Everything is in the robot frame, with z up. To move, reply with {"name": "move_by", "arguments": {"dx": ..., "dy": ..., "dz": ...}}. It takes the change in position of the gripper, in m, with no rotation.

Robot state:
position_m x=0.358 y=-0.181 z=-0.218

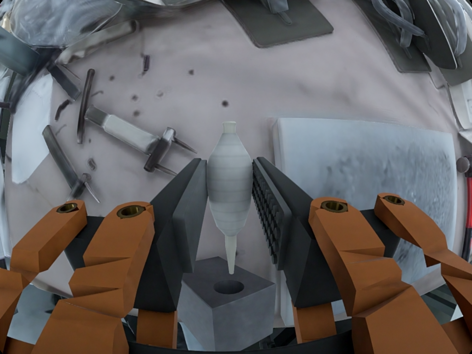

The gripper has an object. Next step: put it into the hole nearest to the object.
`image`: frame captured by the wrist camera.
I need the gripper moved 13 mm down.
{"name": "move_by", "arguments": {"dx": 0.000, "dy": 0.000, "dz": -0.013}}
